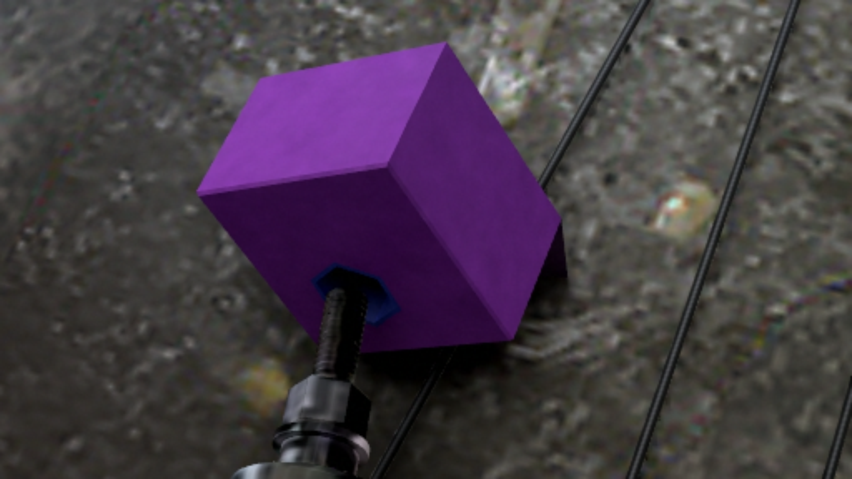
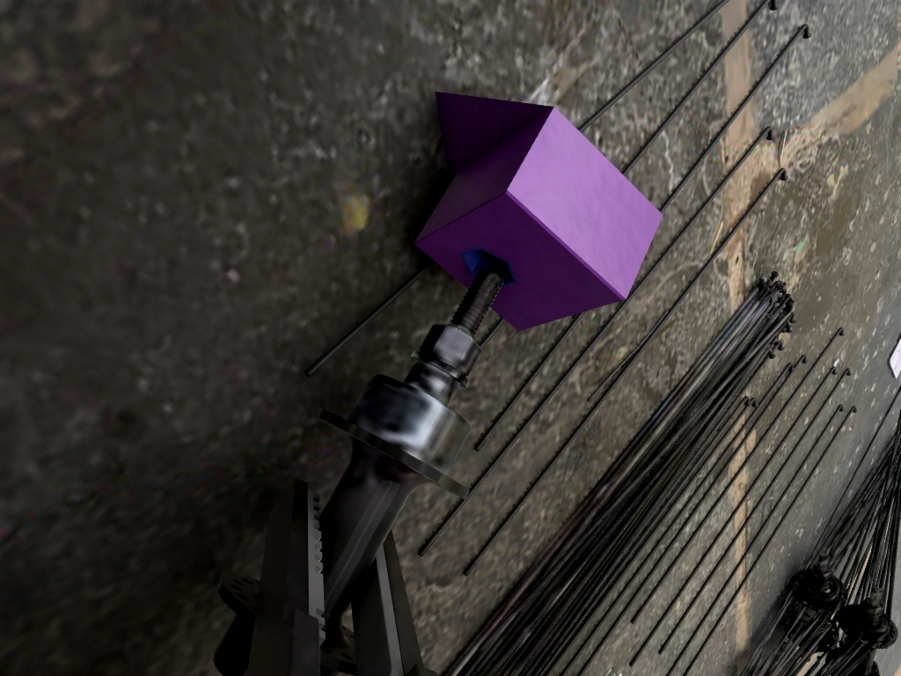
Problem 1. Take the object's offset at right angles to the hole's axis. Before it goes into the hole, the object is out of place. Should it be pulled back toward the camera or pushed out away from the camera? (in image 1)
Pushed out

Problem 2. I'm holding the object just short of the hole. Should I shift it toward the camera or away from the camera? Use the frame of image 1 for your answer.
I should shift it away from the camera.

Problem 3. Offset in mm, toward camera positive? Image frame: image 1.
2 mm

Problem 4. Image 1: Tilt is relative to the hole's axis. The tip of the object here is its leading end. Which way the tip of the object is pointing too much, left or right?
It points too much to the left.

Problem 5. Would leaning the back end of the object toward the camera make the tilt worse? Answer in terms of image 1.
No

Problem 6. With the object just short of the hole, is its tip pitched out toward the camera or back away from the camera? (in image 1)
Out toward the camera

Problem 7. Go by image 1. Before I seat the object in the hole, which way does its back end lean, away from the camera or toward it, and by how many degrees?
Away from the camera, by 5.5 degrees.

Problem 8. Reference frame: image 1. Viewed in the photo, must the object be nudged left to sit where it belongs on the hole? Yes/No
No

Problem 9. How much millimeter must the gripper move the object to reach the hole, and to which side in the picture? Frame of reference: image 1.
1 mm to the right
